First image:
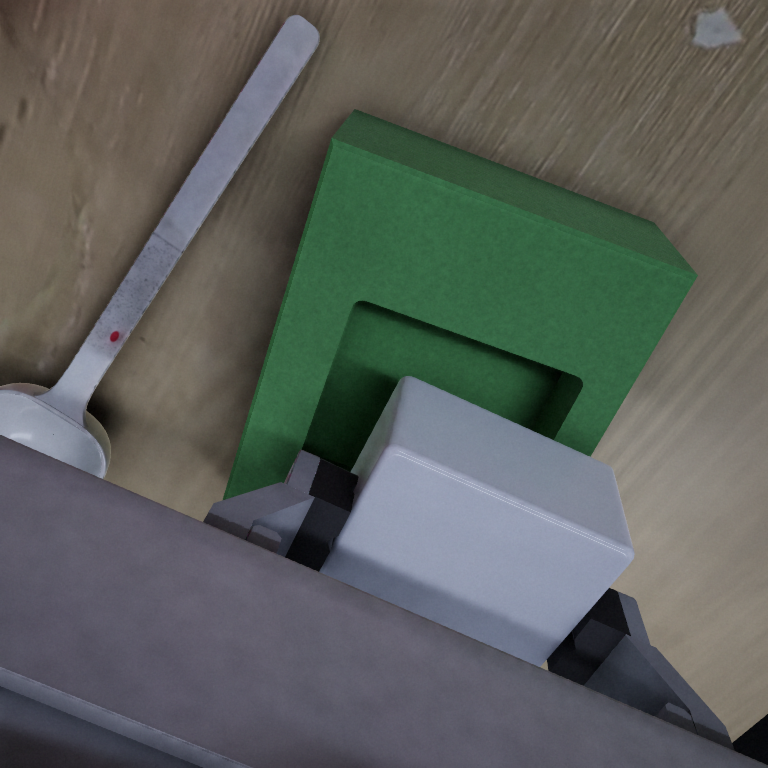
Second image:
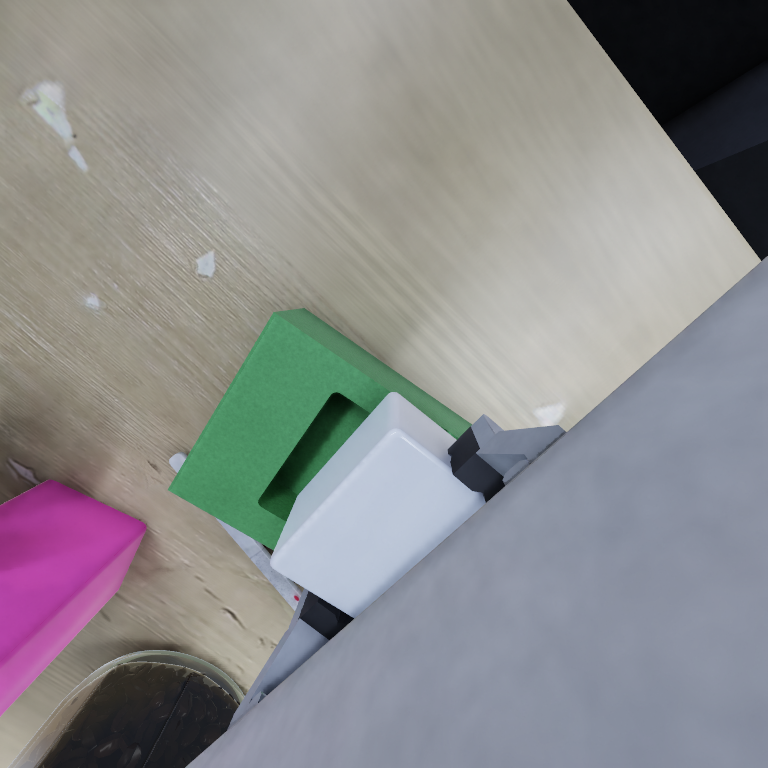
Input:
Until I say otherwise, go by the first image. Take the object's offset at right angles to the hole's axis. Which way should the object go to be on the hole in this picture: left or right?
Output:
left
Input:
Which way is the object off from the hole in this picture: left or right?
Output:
right
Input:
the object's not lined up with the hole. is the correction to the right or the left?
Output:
to the left
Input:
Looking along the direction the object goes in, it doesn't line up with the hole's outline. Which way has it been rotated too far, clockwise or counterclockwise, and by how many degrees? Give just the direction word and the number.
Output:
clockwise 5
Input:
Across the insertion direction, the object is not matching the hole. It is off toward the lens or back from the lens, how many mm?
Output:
Back from the lens, 15.5 mm.
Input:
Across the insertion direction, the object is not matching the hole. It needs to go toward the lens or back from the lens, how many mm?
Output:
Toward the lens, 15.5 mm.
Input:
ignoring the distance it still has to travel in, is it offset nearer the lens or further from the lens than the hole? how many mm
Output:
further from the lens, 15.5 mm
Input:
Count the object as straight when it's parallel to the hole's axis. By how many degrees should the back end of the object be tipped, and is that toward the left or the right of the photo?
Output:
2°, toward the right.
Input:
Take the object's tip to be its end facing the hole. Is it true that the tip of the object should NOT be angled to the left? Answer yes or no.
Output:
no
